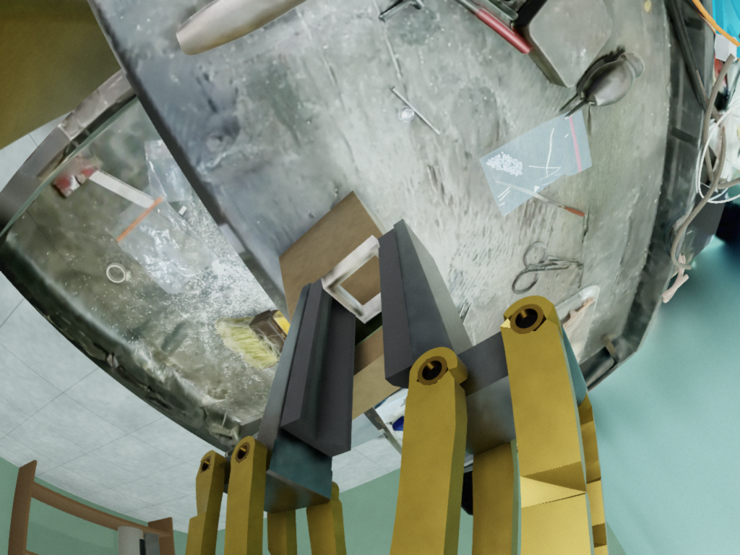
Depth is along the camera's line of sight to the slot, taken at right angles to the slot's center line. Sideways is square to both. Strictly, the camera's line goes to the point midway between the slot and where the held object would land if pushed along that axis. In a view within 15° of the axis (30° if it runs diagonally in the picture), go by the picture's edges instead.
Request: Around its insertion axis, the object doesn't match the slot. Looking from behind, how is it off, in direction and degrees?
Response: Clockwise by 4.3°
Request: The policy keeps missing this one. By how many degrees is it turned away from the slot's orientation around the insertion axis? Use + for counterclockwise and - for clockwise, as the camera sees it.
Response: -4.3°
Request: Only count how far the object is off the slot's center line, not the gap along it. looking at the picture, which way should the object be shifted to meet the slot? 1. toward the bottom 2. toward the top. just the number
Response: 1
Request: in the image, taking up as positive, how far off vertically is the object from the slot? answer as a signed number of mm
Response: +14 mm
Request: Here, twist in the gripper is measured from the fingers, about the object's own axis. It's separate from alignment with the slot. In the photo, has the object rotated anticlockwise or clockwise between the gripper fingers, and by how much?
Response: It has rotated 6.2° anticlockwise between the fingers.
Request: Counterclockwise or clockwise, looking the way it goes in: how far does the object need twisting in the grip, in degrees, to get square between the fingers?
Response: clockwise, 6.2 degrees
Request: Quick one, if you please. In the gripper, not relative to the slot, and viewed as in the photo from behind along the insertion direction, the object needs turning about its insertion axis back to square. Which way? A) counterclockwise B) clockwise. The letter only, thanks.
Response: B
